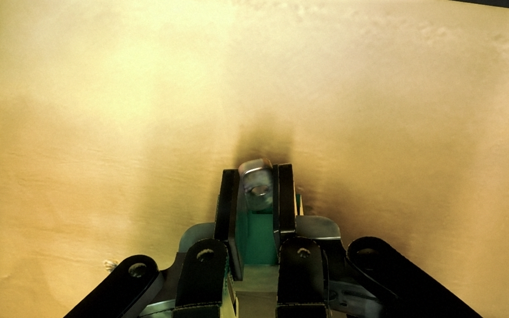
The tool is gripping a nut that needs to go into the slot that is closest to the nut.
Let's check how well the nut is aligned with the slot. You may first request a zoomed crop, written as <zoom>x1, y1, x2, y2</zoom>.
<zoom>220, 140, 320, 240</zoom>
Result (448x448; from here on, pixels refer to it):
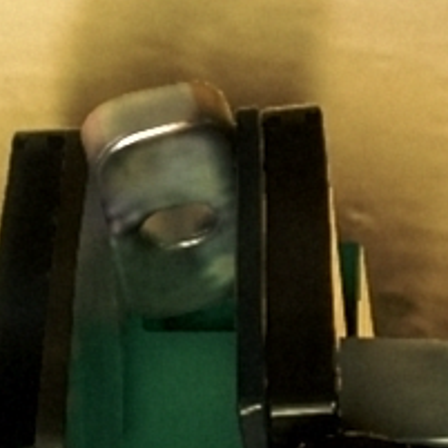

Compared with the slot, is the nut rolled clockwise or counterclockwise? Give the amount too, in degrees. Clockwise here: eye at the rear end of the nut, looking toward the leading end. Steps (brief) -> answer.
Across its leading end, its midline runs from (132, 305) to (246, 276)
Matched to the slot, that would run from (131, 290) to (247, 291)
So it's rolled about 18° counterclockwise
So: Counterclockwise, 18 deg

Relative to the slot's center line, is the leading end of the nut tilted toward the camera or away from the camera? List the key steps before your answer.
Leading end at (189, 291)
20 mm back along its center line: (161, 152)
If it were straight, that would be at (156, 169)
The difference has a component of 15.9 px away from the camera
At about 10.45 px/mm, that's 15.9 / 10.45 = 1.5 mm
Its rear end leans asin(1.5 / 20) = 4° that way, so its leading end points toward the camera
So: Toward

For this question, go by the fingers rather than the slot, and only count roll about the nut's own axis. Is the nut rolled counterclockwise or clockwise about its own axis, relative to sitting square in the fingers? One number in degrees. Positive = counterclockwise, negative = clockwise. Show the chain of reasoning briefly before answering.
Across its leading end, its midline runs from (132, 305) to (246, 276)
Square in the fingers, that would run from (130, 296) to (247, 285)
So it's rolled about 12° counterclockwise
So: +12

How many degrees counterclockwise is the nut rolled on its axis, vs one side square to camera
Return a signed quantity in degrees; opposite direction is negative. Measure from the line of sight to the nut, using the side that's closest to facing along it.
+4

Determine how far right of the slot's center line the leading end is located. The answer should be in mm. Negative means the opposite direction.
-2.2

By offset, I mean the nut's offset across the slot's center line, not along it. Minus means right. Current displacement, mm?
2.2 mm
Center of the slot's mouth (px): (218, 301)
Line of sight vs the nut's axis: 34 deg
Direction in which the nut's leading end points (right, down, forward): [0.12, 0.63, 0.77]

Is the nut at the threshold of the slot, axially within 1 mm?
No
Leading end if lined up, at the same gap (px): (213, 282)
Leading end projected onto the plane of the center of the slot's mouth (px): (194, 310)
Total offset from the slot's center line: 2.2 mm
